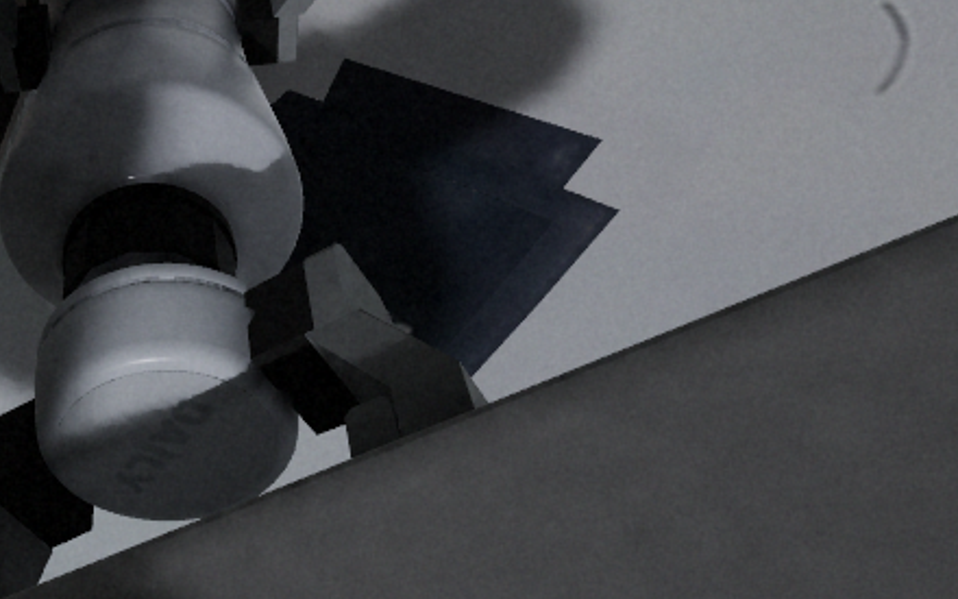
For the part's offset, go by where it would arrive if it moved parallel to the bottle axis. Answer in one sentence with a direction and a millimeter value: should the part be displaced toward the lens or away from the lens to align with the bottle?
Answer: It should be displaced 17.8 mm away from the lens.

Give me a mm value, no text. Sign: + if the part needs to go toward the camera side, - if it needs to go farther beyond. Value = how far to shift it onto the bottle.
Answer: -17.8

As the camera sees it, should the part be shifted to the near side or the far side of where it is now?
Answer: the far side

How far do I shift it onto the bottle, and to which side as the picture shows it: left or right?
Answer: 2.2 mm to the left

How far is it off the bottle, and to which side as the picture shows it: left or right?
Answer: 2.2 mm to the right
